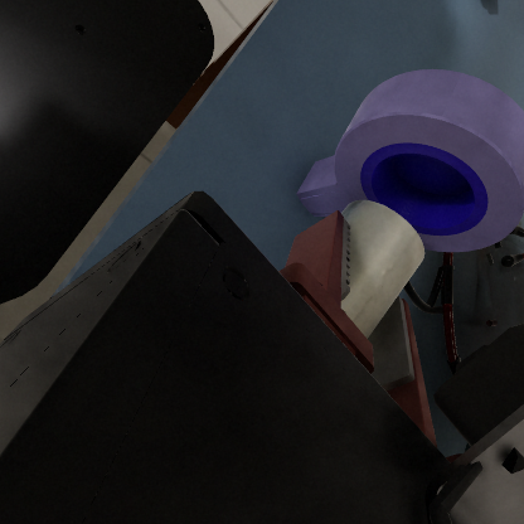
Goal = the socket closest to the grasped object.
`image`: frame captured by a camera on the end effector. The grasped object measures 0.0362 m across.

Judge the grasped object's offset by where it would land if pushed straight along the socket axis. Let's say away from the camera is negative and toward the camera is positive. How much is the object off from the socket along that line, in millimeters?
-19.0 mm
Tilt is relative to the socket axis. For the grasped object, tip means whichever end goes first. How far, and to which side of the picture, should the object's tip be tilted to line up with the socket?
11° to the left
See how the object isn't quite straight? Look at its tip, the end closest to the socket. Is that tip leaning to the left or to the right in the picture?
Right
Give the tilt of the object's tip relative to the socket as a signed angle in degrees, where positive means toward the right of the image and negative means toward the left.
+11°
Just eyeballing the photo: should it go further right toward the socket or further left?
It should go further right.
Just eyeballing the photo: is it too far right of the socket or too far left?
It's too far left.
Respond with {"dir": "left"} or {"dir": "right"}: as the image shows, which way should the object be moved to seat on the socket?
{"dir": "right"}
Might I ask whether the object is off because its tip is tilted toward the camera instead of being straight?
Yes
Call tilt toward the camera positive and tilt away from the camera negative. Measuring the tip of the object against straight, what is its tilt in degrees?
+3°
